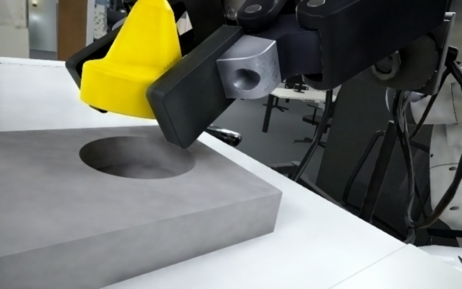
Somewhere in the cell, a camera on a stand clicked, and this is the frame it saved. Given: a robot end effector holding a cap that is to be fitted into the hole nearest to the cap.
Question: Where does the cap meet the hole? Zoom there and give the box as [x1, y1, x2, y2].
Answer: [20, 0, 280, 260]
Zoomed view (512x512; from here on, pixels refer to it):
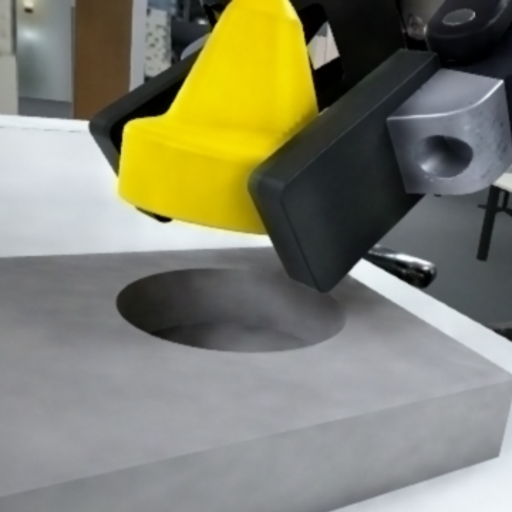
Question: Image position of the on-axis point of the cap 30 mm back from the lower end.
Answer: [262, 29]
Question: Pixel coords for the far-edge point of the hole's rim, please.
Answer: [239, 269]
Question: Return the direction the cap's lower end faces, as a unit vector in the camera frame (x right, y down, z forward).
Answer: [-0.20, 0.95, 0.24]
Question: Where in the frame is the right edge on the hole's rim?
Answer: [346, 313]
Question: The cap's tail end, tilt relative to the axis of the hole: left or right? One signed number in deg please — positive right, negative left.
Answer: 3
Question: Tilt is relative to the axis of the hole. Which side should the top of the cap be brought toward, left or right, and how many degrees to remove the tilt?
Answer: Left, 3°
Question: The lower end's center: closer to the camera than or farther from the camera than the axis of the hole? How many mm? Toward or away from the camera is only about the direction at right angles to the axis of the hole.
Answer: farther, 0.9 mm
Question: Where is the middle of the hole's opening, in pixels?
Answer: [236, 304]
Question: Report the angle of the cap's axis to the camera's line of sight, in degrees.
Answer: 80°
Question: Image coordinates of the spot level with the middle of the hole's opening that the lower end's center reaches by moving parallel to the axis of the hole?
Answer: [228, 302]
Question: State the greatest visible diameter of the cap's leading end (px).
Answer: 231 px
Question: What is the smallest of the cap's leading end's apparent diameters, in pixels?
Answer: 40 px
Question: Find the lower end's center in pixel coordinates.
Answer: [236, 208]
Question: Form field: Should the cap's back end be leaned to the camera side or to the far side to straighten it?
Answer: The back end should be leaned 4° to the camera side.
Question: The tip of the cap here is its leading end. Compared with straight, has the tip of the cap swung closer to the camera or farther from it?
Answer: closer
